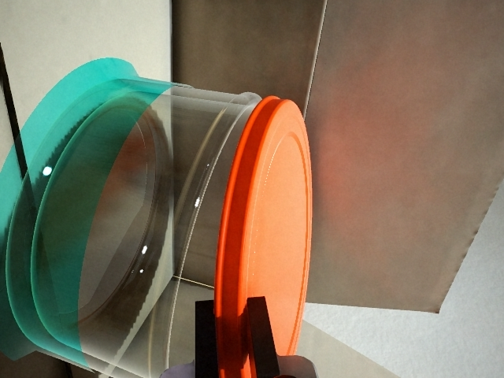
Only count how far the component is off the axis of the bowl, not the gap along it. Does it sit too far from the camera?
Yes.
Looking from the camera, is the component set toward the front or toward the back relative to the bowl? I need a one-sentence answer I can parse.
It is set toward the back.
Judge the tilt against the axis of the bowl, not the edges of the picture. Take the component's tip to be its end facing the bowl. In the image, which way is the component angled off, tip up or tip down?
Tip down
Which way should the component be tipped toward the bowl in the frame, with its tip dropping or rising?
rising
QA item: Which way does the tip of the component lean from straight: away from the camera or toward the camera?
The tip leans 9° away from the camera.
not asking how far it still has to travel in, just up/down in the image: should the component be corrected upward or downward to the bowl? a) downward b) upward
a
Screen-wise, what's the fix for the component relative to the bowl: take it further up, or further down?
Take it further down on the screen.
